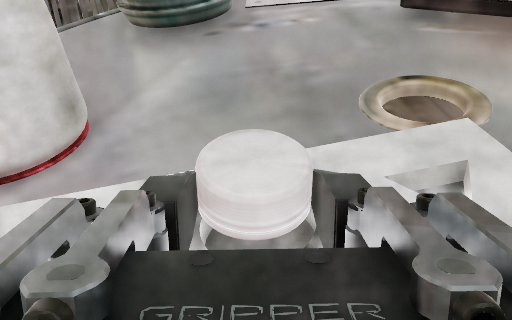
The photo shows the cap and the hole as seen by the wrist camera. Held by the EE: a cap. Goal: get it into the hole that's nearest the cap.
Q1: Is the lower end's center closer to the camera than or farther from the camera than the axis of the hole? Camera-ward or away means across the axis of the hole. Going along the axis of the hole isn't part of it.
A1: Farther
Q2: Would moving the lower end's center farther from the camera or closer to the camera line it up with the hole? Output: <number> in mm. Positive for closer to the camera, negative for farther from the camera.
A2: +5.9
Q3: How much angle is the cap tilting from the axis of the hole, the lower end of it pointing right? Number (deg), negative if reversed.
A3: -5
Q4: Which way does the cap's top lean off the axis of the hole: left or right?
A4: Right
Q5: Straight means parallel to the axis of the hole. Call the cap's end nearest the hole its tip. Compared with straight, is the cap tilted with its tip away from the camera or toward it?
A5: It's tilted with its tip away from the camera.
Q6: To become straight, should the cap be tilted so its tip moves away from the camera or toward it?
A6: It should be tilted so its tip moves toward the camera.
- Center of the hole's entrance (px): (257, 221)
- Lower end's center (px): (254, 198)
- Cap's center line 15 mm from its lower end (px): (254, 167)
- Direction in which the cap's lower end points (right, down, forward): [0.00, 0.78, 0.62]
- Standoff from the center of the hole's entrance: 6.5 mm
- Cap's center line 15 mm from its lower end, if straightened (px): (250, 165)
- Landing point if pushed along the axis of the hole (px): (255, 211)
